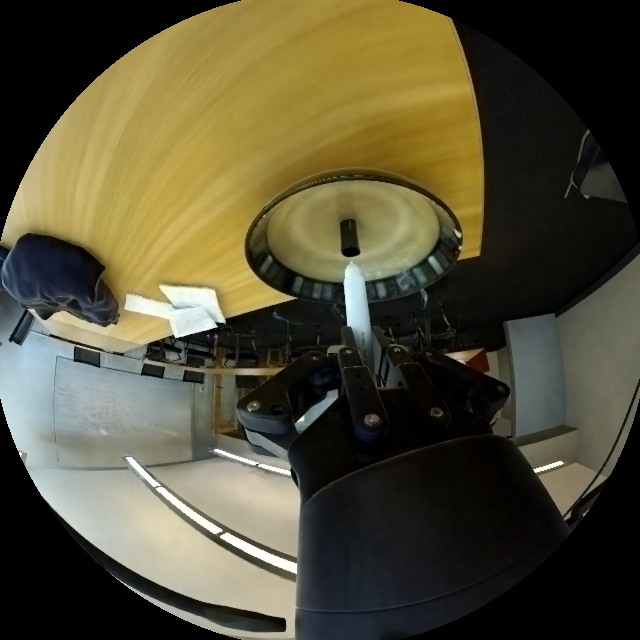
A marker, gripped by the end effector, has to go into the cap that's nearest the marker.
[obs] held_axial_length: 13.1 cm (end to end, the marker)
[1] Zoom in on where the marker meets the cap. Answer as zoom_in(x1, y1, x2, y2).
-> zoom_in(310, 210, 410, 310)
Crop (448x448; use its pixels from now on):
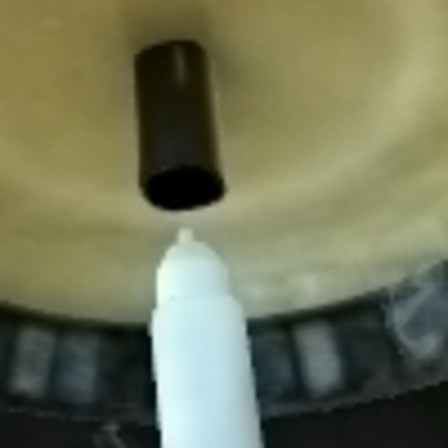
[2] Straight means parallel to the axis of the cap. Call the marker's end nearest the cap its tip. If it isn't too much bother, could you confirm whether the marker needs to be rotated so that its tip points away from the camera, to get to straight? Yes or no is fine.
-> No
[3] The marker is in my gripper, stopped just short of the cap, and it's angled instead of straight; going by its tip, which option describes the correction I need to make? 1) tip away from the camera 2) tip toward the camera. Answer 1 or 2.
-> 2
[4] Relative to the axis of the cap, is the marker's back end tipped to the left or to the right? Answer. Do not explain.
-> right
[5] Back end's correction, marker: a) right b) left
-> b
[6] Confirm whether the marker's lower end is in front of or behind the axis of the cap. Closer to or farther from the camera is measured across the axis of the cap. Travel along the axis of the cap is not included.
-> behind
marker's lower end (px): [185, 231]
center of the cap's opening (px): [182, 188]
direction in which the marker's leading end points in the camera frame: [-0.01, -0.87, 0.49]
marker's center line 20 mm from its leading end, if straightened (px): [191, 315]
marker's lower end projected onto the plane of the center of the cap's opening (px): [182, 199]
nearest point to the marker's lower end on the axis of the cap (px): [185, 221]
